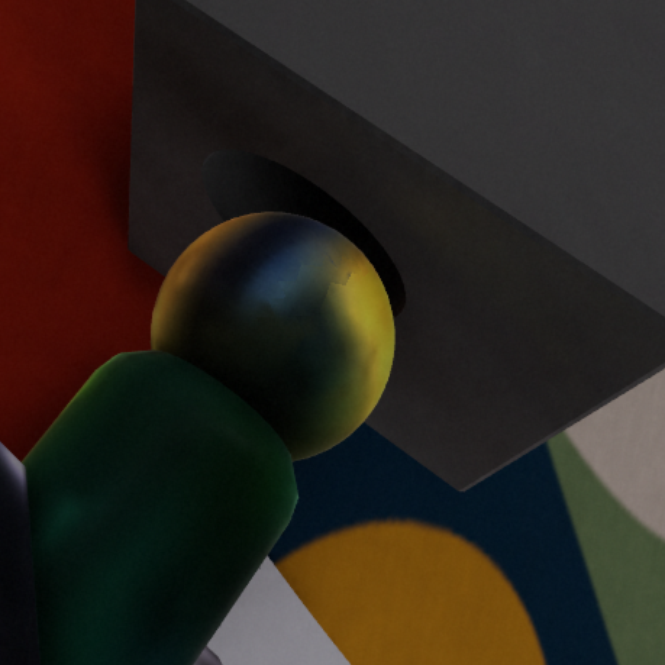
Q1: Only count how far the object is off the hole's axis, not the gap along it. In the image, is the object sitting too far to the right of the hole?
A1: Yes
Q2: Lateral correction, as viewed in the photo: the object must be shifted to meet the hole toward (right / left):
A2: Left
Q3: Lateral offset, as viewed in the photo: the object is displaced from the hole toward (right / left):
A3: Right
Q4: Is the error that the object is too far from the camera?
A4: No
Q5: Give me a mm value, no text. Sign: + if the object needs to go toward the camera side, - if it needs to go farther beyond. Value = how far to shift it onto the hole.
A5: -18
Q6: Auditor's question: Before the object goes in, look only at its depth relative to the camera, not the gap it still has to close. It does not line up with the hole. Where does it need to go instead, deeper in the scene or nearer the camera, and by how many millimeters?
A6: Deeper in the scene, 18 mm
